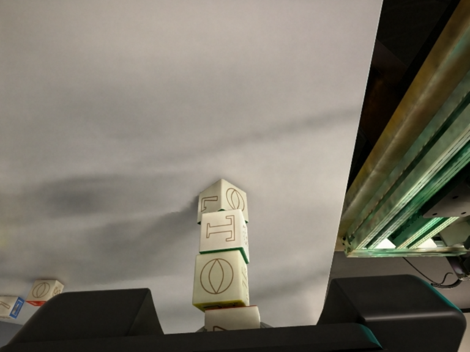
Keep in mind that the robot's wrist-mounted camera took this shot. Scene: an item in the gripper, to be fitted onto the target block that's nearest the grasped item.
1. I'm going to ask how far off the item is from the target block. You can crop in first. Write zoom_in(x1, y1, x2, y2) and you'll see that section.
zoom_in(190, 222, 320, 352)
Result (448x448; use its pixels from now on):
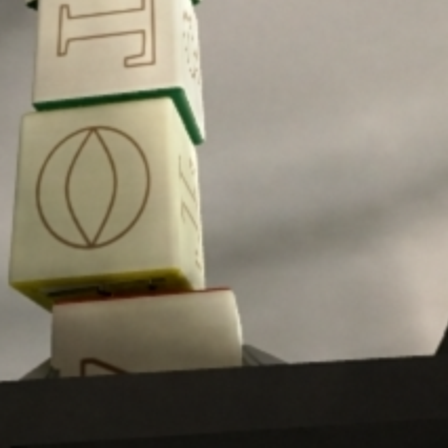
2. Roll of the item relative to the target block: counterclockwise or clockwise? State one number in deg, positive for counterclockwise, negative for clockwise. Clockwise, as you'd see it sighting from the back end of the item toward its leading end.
-5
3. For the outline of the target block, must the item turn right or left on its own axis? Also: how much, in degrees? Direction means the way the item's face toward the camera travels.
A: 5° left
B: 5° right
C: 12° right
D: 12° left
A
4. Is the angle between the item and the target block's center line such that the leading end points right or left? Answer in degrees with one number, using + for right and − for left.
-1
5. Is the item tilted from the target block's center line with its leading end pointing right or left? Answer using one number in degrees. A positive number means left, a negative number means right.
1
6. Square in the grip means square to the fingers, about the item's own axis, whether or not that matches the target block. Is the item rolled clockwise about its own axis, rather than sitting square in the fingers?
no
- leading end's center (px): [152, 311]
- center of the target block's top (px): [112, 298]
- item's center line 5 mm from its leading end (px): [153, 343]
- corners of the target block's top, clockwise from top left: [4, 286], [180, 271], [207, 308], [56, 321]
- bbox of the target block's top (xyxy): [4, 271, 207, 321]
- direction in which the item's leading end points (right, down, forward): [-0.06, -0.76, 0.65]
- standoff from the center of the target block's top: 2 mm
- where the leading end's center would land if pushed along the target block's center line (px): [151, 296]
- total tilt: 1°
